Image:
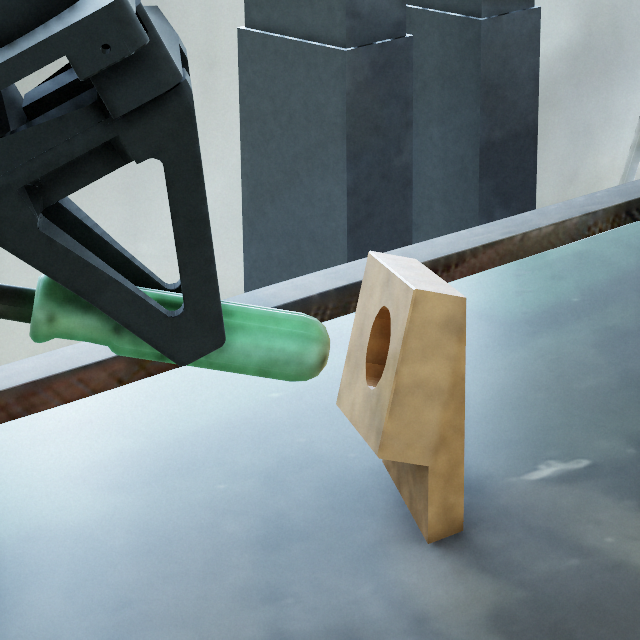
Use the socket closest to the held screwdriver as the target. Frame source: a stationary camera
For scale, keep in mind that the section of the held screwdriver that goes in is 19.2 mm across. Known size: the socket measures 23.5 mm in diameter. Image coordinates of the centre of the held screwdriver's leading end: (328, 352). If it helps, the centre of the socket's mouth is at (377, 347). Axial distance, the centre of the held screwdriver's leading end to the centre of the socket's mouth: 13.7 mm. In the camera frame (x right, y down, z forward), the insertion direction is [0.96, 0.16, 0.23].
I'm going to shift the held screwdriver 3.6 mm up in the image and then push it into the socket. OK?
Not yet. Tilt the held screwdriver's back end 4 degrees closer to the camera, pivoting on its leading end. Then make that move, and slide it straight in.
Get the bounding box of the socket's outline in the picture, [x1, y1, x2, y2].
[365, 306, 390, 389]
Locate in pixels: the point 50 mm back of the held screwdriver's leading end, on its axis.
(152, 324)
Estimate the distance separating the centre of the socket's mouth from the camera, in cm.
56.7 cm
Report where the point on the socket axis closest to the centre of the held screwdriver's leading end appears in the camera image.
(331, 339)
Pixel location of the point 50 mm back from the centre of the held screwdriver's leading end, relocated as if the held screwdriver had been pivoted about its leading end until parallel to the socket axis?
(154, 323)
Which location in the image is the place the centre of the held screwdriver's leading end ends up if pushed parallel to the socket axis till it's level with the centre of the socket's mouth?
(375, 360)
